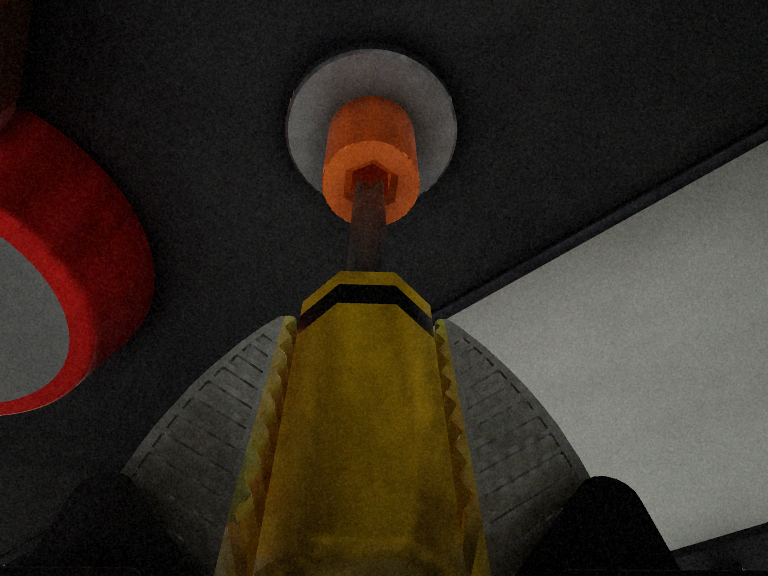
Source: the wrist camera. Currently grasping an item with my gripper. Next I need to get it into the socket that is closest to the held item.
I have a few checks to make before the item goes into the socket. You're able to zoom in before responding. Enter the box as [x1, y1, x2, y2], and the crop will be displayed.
[310, 130, 440, 260]
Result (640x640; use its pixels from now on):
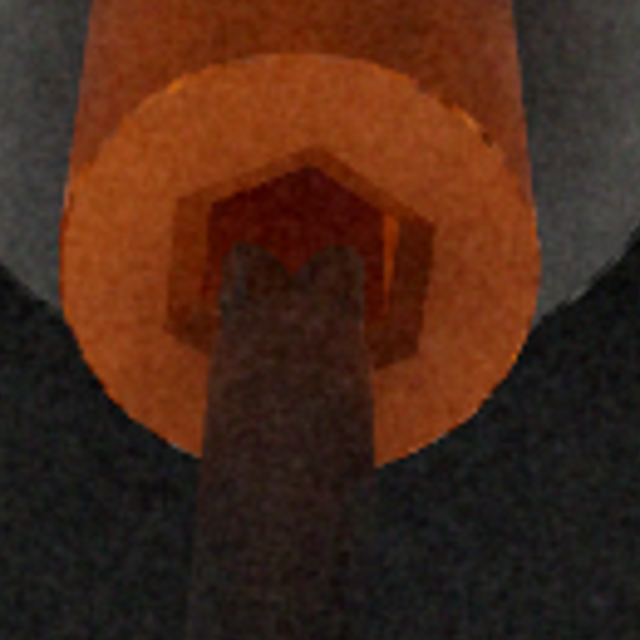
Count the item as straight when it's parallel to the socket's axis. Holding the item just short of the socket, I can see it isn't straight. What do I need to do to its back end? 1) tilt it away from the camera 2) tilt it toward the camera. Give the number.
1
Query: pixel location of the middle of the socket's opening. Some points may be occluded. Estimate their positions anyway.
[299, 278]
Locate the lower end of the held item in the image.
[292, 296]
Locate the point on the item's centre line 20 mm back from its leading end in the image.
[288, 449]
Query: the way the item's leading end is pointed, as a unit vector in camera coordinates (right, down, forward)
[-0.01, -0.53, 0.85]
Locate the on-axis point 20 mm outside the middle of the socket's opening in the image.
[296, 469]
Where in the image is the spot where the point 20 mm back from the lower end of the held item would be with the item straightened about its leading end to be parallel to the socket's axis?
[288, 490]
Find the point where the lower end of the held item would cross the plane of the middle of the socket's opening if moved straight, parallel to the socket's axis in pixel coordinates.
[292, 280]
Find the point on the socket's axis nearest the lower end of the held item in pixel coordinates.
[298, 294]
